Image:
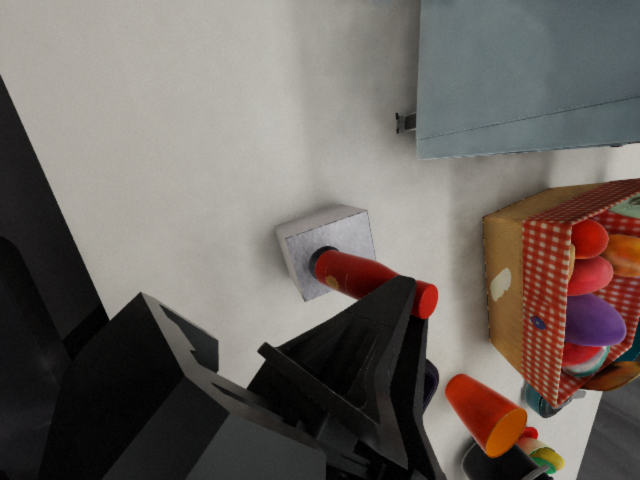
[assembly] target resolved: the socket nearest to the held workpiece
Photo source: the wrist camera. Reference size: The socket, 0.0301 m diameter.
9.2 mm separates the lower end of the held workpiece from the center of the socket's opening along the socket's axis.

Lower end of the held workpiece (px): (328, 267)
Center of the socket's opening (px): (326, 263)
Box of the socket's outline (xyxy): [308, 246, 343, 281]
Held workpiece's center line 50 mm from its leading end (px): (380, 286)
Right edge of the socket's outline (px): (343, 261)
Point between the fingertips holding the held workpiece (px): (411, 288)
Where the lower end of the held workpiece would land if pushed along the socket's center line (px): (323, 263)

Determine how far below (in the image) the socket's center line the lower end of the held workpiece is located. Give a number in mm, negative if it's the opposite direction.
-1

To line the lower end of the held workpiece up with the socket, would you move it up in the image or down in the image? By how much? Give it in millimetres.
Down, 1 mm

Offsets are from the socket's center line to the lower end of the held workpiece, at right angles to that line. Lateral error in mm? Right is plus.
-2 mm

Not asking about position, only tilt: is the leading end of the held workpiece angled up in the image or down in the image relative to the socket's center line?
Down
